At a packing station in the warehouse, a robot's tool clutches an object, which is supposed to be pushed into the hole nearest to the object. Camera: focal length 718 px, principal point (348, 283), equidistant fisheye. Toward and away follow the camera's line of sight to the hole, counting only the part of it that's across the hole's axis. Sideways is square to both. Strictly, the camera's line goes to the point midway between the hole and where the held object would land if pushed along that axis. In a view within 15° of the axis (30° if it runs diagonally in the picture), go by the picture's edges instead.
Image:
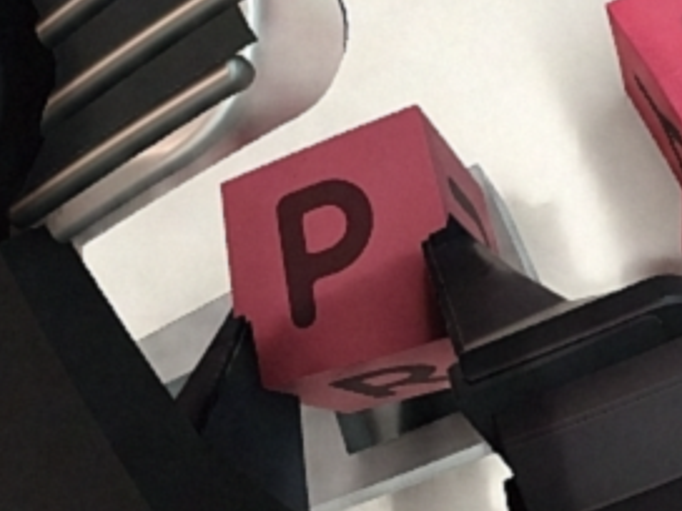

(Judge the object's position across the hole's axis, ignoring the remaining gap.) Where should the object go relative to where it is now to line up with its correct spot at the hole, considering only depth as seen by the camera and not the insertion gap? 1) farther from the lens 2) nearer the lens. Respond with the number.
1
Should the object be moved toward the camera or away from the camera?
away from the camera
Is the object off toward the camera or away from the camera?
toward the camera
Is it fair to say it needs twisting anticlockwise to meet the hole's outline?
Yes
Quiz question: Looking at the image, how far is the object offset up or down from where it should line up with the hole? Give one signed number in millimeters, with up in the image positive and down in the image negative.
+10 mm
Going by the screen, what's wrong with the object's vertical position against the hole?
It's high
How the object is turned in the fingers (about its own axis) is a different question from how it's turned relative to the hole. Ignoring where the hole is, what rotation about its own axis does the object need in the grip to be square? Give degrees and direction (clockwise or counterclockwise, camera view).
8° counterclockwise
